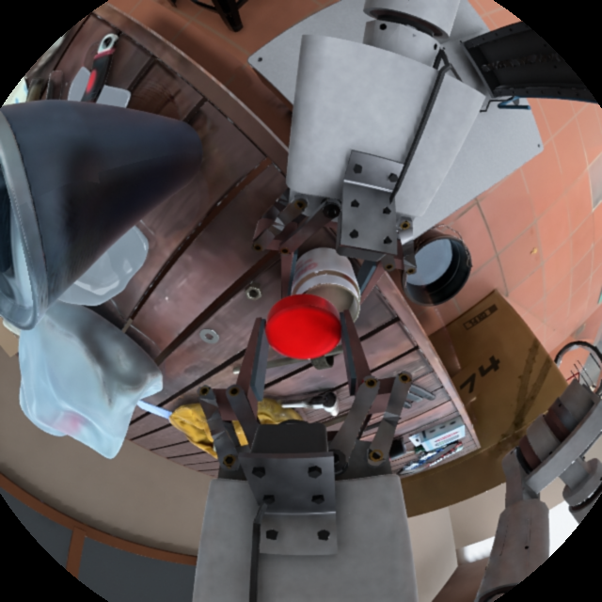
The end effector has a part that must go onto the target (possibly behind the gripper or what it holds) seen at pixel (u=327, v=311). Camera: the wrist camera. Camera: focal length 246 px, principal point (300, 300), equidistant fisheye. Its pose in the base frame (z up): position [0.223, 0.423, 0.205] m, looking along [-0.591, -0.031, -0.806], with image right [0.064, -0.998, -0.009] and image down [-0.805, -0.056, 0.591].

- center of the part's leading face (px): (303, 323)
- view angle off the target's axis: 39 deg
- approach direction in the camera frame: [0.01, -0.59, 0.81]
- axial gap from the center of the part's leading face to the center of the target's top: 6 mm
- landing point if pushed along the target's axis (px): (303, 318)
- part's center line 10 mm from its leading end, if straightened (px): (303, 332)
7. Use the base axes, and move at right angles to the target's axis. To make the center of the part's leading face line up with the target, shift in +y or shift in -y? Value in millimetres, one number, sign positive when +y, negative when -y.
-18
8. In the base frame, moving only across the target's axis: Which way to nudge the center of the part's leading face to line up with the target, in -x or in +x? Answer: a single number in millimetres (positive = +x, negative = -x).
+8
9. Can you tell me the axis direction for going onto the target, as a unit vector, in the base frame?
[0.00, 0.00, -1.00]
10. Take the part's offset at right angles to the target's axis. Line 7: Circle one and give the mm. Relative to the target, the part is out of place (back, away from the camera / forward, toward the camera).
Back, away from the camera, 5 mm
